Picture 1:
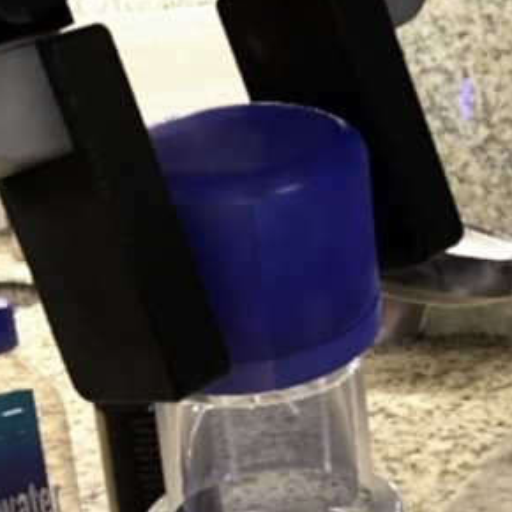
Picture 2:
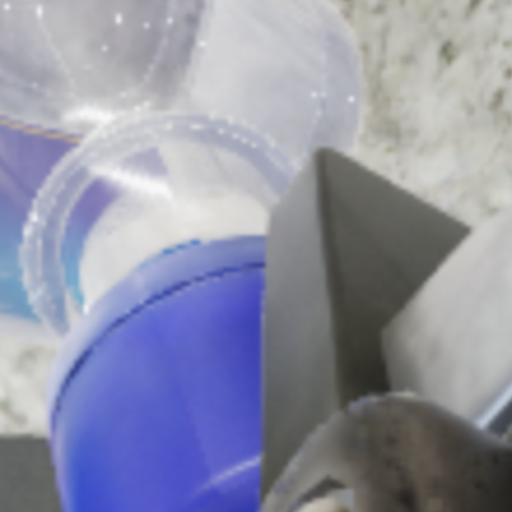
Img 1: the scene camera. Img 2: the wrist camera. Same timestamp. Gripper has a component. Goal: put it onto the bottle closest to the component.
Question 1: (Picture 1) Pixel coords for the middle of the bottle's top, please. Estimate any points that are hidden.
(257, 370)
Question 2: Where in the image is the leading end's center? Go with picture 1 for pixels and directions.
(251, 328)
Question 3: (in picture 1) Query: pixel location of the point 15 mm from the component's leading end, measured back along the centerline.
(236, 210)
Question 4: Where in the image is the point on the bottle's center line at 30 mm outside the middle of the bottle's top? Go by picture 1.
(229, 118)
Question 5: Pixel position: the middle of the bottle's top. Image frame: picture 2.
(213, 344)
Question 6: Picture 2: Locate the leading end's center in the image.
(225, 379)
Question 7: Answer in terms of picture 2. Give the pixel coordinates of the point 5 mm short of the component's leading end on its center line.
(242, 420)
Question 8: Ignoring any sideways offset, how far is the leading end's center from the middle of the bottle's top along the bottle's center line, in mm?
5.4 mm
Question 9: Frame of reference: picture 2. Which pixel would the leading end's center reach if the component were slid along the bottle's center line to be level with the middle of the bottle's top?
(213, 347)
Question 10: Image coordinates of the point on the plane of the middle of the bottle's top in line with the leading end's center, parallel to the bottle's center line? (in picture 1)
(256, 371)
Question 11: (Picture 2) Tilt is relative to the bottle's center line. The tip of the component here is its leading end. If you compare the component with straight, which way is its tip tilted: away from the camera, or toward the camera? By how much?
Toward the camera, 10 degrees
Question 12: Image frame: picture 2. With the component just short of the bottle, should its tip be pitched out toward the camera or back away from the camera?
Back away from the camera
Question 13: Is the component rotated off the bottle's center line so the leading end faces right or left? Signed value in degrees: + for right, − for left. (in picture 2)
0
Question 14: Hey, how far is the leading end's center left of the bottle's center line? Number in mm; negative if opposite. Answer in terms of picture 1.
0.2
